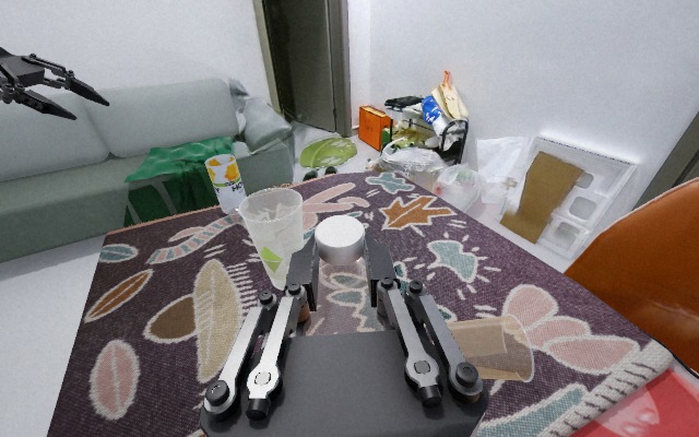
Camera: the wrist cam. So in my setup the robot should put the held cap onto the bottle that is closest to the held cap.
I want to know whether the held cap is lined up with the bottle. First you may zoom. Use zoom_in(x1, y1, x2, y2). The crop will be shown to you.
zoom_in(290, 190, 400, 300)
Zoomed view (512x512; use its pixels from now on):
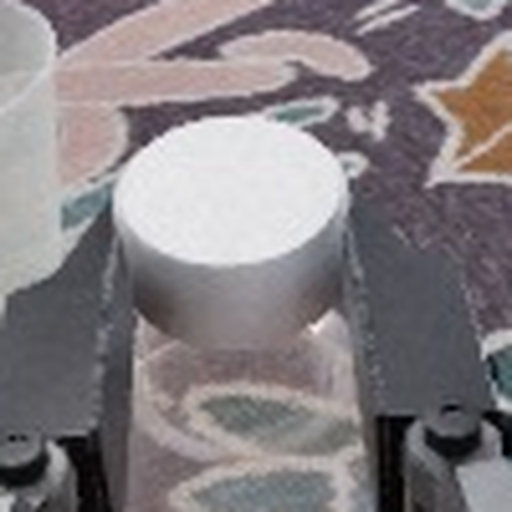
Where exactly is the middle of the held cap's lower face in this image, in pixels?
[236, 264]
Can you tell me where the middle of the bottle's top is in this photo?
[240, 358]
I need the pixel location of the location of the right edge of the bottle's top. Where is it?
[360, 348]
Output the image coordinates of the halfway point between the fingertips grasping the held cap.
[233, 194]
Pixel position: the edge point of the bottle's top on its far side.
[234, 277]
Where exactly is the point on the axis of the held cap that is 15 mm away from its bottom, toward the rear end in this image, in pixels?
[230, 188]
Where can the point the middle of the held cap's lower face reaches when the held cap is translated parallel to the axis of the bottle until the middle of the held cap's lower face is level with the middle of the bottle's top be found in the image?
[243, 359]
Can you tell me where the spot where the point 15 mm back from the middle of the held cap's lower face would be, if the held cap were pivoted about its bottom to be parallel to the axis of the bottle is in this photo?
[230, 183]
